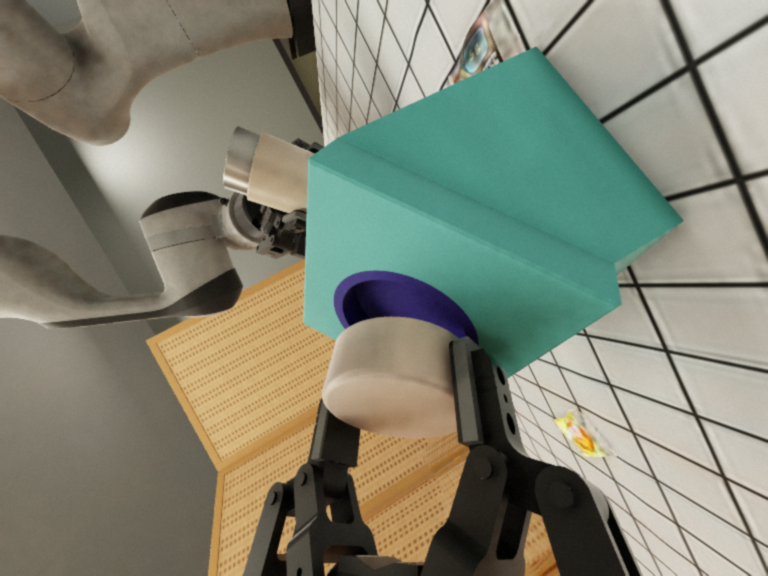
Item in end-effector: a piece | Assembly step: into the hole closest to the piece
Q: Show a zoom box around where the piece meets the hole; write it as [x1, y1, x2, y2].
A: [280, 210, 580, 510]
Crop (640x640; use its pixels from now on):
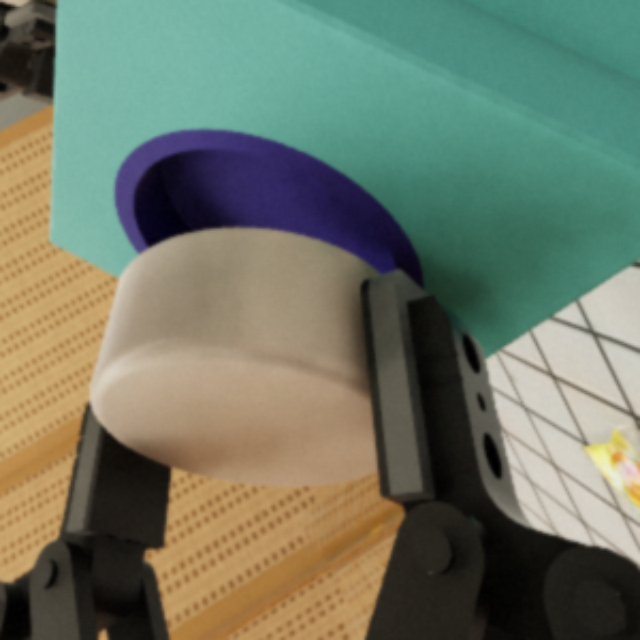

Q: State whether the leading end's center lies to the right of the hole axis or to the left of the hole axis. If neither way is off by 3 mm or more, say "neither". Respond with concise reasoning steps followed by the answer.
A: Leading end at (257, 315), hole at (256, 254)
Gap along the axis ≈ 15.2 mm
Pushed straight in, it lands at (279, 263)
Its miss has a component of 24.4 px to the right
Scale that way ≈ 4.18 px/mm
Offset = 24.4 / 4.18 = 5.8 mm
=> right

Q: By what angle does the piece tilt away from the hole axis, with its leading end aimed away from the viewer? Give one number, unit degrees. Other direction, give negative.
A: 4
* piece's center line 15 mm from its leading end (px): (251, 379)
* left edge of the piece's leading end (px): (118, 285)
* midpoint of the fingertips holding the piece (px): (254, 340)
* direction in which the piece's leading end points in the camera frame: [0.12, -0.71, 0.69]
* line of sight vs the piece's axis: 59°
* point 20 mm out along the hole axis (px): (225, 322)
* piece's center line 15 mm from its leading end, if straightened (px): (232, 374)
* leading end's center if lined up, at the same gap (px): (233, 305)
